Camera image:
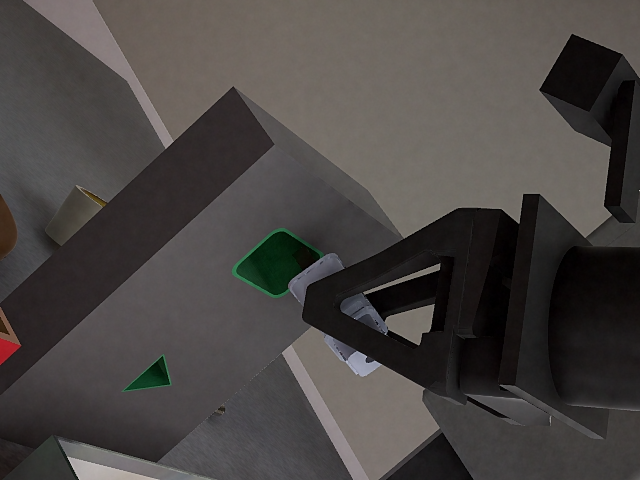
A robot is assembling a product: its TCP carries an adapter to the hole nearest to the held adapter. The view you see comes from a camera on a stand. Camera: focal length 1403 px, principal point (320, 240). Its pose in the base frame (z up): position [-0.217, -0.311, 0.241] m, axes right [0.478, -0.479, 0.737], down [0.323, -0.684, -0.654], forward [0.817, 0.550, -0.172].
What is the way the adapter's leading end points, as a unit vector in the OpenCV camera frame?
[-0.49, -0.69, 0.54]
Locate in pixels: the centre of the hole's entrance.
(278, 264)
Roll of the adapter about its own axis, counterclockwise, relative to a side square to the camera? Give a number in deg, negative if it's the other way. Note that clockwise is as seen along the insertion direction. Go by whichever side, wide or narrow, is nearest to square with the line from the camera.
+2
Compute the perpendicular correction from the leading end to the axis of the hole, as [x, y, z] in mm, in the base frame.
[-1.9, 0.0, -9.6]
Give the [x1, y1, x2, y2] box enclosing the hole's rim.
[231, 228, 324, 297]
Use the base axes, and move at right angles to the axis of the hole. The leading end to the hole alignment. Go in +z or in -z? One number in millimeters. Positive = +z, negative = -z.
-9.6
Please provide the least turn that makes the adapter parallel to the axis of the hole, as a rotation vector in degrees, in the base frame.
[0, 0, -1]
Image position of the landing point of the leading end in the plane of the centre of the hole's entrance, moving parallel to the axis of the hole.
(298, 249)
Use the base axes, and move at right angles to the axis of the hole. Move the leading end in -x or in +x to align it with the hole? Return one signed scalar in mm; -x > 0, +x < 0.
+1.9
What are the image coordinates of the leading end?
(303, 257)
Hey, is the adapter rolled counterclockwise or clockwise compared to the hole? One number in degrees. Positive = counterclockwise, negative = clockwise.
-11
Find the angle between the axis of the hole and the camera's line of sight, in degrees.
56
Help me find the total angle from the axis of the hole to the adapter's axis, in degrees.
1
